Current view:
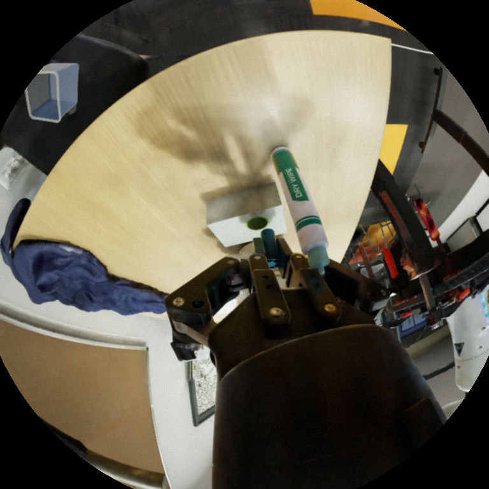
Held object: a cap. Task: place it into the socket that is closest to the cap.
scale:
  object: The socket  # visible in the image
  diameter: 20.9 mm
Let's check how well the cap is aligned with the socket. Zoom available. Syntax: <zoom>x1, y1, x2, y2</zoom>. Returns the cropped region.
<zoom>210, 170, 310, 270</zoom>
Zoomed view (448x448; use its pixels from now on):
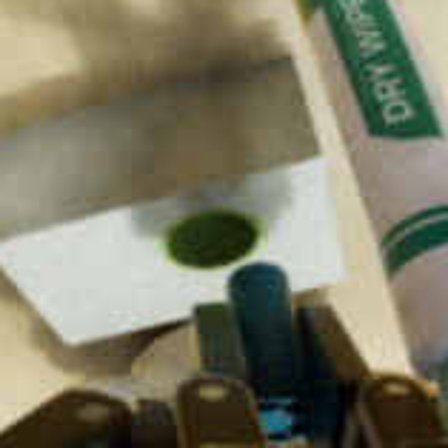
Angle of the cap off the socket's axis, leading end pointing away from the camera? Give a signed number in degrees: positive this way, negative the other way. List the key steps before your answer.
If it were straight, the cap would be seen about 58° from end-on
It's seen about 51° from end-on
Its back end leans 58 - 51 = 7° toward the camera, so its leading end points away from the camera
So: 7
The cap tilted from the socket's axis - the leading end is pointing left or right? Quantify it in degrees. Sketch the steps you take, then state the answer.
Leading end at (257, 281)
30 mm back along its center line: (267, 400)
If it were straight, that would be at (280, 406)
The difference has a component of 12.3 px left
At about 5.01 px/mm, that's 12.3 / 5.01 = 2.5 mm
Its back end leans asin(2.5 / 30) = 5° that way, so its leading end points right
So: right, 5°
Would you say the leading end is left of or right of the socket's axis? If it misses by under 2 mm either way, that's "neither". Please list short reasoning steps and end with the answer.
Leading end at (257, 281), socket at (212, 242)
Gap along the axis ≈ 11.1 mm
Pushed straight in, it lands at (249, 240)
Its miss has a component of 37.3 px right
Scale that way ≈ 4.45 px/mm
Offset = 37.3 / 4.45 = 8.4 mm
So: right
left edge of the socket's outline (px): (166, 250)
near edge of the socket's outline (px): (206, 214)
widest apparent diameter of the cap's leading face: 64 px
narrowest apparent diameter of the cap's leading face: 40 px
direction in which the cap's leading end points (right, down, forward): [0.01, -0.81, 0.58]
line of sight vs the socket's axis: 55°
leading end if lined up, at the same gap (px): (218, 283)
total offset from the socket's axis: 8.6 mm
